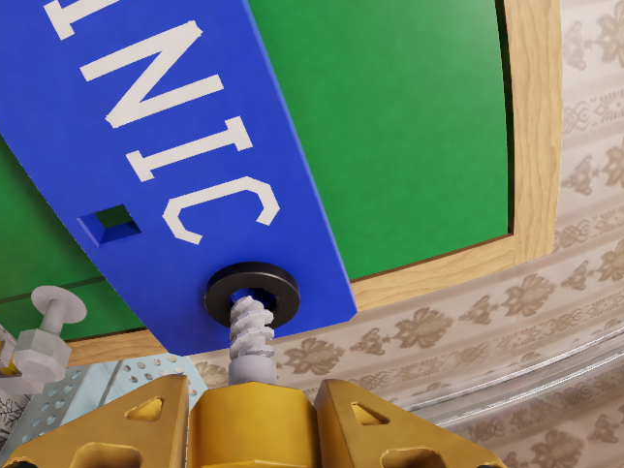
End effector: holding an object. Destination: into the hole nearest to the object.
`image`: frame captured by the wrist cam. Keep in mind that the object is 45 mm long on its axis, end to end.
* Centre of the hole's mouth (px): (252, 305)
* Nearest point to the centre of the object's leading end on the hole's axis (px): (252, 313)
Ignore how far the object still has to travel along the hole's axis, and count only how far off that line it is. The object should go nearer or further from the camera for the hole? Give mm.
Further, 2.7 mm.
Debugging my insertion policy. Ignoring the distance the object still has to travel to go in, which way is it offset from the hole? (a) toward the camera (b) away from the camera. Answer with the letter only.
a
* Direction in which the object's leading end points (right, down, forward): [-0.04, -0.58, 0.82]
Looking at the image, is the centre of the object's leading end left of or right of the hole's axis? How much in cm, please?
Left, 0.03 cm
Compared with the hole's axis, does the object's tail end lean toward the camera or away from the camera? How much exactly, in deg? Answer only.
Toward, 0.4°
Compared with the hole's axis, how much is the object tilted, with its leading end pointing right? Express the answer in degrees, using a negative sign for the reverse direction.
-0.6
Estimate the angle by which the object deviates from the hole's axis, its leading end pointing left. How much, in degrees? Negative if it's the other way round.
0.6
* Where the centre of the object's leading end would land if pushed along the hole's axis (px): (251, 298)
